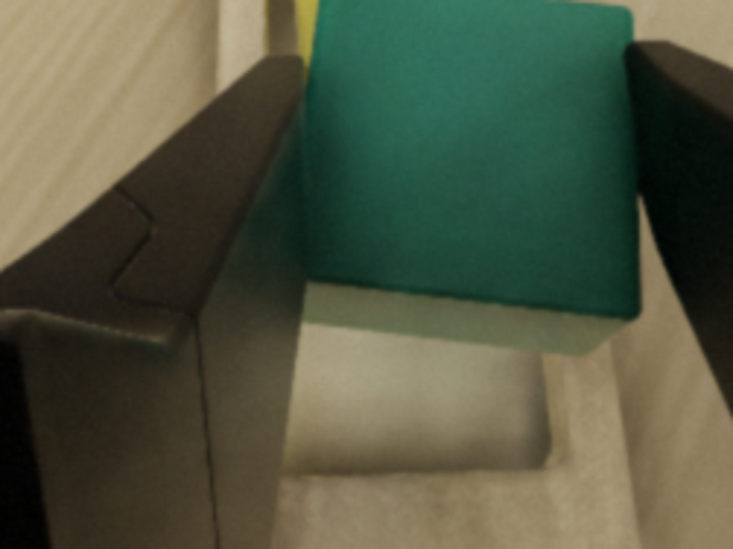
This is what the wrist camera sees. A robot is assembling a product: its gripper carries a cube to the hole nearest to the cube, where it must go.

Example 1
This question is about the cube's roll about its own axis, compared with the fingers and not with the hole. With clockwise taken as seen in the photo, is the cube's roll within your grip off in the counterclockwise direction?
No
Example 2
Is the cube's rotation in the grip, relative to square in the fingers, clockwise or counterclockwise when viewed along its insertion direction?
Clockwise
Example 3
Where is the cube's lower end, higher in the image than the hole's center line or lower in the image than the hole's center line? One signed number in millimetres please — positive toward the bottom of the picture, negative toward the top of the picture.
-8.2
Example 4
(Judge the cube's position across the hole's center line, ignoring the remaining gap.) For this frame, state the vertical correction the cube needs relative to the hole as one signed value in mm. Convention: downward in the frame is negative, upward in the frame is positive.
-8.2 mm
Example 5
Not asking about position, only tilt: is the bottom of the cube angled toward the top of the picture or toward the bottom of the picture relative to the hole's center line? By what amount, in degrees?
0°
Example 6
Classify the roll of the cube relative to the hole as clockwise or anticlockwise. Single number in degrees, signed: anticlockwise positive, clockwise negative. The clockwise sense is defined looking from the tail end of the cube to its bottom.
-8
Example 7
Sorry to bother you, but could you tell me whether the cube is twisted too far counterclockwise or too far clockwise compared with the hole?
Clockwise
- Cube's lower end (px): [448, 199]
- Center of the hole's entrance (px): [408, 310]
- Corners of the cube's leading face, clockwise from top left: [325, 60], [589, 88], [591, 360], [290, 323]
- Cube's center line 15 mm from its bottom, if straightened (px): [462, 161]
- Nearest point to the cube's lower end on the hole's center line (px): [423, 270]
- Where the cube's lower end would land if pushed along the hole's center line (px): [429, 248]
